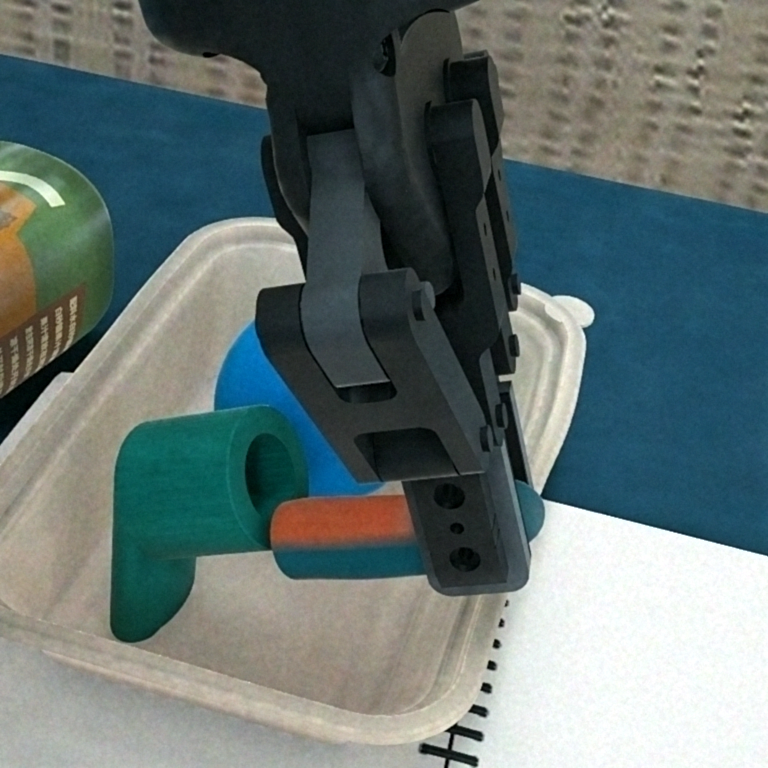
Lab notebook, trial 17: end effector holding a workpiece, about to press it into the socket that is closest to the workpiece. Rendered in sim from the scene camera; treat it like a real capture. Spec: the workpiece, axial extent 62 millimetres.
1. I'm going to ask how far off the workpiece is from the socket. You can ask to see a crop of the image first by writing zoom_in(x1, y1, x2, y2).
zoom_in(190, 410, 500, 720)
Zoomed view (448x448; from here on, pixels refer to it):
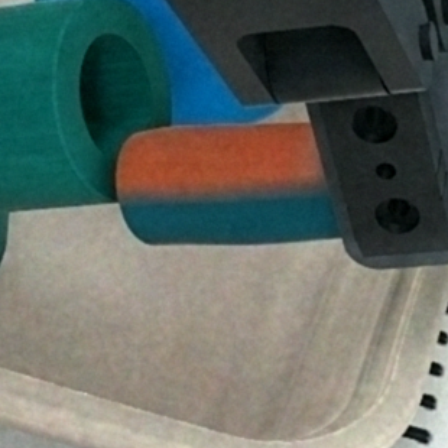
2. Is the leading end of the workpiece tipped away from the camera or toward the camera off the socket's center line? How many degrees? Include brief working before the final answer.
Leading end at [146, 187]
30 mm back along its center line: [312, 174]
If it were straight, that would be at [309, 172]
The difference has a component of 2.3 px away from the camera
At about 3.02 px/mm, that's 2.3 / 3.02 = 0.8 mm
Its rear end leans asin(0.8 / 30) = 2° that way, so its leading end points toward the camera
Final answer: 2° toward
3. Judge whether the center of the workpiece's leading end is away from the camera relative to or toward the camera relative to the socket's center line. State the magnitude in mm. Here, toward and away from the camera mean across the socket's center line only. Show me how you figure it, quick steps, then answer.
Leading end at [146, 187], socket at [116, 96]
Gap along the axis ≈ 3.3 mm
Pushed straight in, it lands at [129, 188]
Its miss has a component of 4.1 px away from the camera
Scale that way ≈ 3.37 px/mm
Offset = 4.1 / 3.37 = 1.2 mm
Final answer: 1.2 mm away
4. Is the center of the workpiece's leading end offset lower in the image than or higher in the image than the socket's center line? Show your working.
Leading end at [146, 187], socket at [116, 96]
Gap along the axis ≈ 3.3 mm
Pushed straight in, it lands at [129, 188]
Its miss has a component of 93.1 px down in the image
Scale that way ≈ 6.17 px/mm
Offset = 93.1 / 6.17 = 15.1 mm
Final answer: Lower
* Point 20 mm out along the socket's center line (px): [222, 84]
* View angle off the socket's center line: 57°
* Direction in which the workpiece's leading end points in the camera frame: [-0.89, 0.12, 0.45]
